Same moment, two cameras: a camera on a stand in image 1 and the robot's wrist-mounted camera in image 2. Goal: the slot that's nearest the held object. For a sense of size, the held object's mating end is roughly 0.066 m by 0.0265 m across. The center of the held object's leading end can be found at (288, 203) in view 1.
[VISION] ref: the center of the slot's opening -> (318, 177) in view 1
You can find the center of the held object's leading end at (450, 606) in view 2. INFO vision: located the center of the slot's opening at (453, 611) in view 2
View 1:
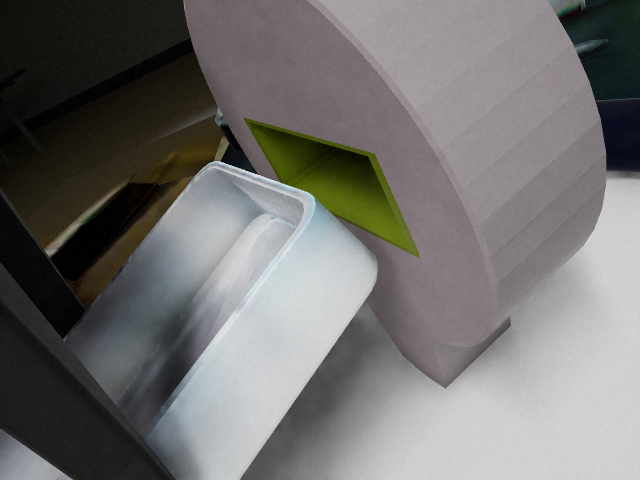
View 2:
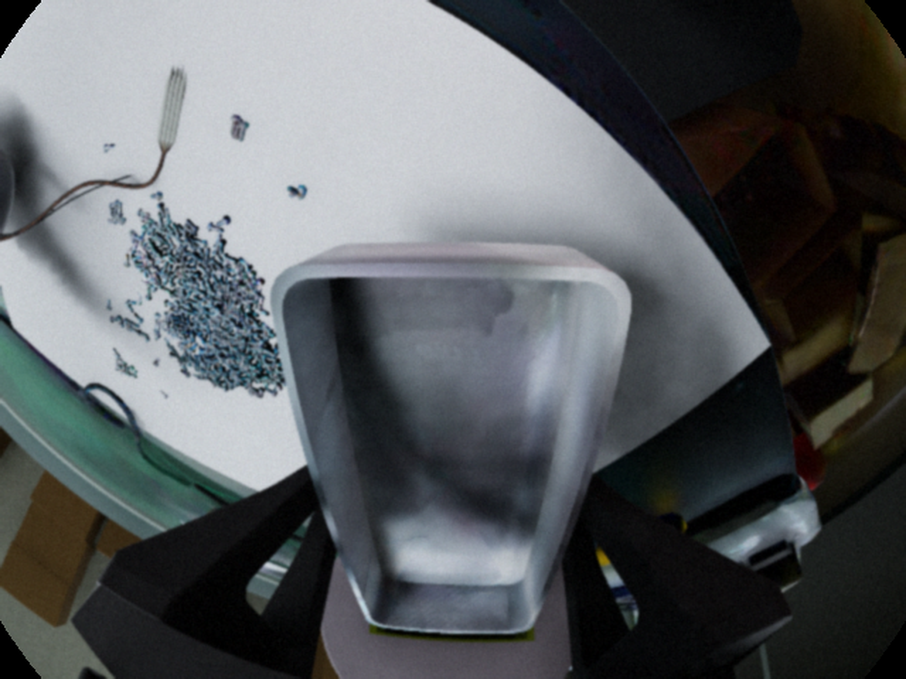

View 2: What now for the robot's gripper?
Swing the held object's rear end 3° right and 16° down in the image, pivoting on its leading end. Shift the held object 2 mm right. Then push it straight in.
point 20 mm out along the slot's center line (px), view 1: (262, 219)
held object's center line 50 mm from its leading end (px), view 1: (175, 355)
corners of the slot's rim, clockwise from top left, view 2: (383, 577), (525, 584), (527, 638), (376, 631)
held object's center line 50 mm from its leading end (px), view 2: (450, 544)
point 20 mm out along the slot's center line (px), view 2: (456, 603)
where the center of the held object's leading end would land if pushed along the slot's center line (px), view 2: (449, 610)
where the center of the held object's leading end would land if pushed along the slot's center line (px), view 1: (321, 178)
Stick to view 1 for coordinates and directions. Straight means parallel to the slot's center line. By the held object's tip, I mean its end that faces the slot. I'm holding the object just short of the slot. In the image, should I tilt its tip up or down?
Down
